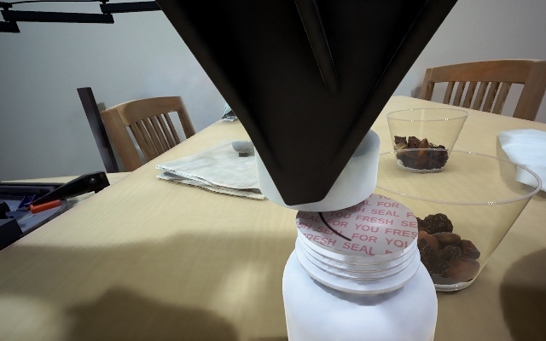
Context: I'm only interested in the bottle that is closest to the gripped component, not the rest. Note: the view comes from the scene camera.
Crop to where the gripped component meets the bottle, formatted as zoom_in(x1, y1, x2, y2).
zoom_in(210, 41, 510, 341)
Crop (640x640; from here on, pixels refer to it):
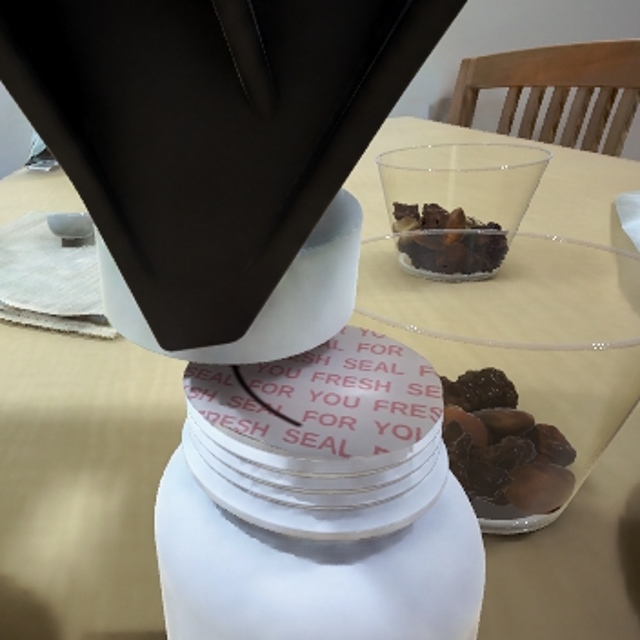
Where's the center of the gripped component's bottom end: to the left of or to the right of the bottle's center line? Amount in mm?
Left, 13.3 mm
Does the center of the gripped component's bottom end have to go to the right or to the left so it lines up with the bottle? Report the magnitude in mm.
Right, 13.3 mm
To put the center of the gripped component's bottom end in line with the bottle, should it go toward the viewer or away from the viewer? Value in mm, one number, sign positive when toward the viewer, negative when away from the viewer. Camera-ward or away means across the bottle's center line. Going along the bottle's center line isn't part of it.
18.4
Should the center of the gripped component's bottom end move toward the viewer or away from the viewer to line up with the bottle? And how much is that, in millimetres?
Toward, 18.4 mm
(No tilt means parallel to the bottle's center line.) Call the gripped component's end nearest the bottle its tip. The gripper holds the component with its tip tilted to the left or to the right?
The tip is tilted to the left.
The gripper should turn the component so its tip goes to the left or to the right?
So the tip goes to the right.
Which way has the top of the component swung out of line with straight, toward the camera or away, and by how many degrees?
Toward the camera, 6.5°
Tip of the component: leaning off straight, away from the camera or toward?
Away
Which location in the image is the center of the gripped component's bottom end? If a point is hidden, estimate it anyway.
(224, 292)
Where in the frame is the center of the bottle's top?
(309, 371)
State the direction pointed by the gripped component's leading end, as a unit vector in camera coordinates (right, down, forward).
[0.09, 0.89, 0.45]
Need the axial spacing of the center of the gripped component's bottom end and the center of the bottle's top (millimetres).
5.3 mm
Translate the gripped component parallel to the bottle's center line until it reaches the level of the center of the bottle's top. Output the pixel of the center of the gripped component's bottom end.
(225, 319)
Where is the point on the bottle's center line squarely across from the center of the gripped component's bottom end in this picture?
(309, 339)
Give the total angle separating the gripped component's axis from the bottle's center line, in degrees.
6.9 deg
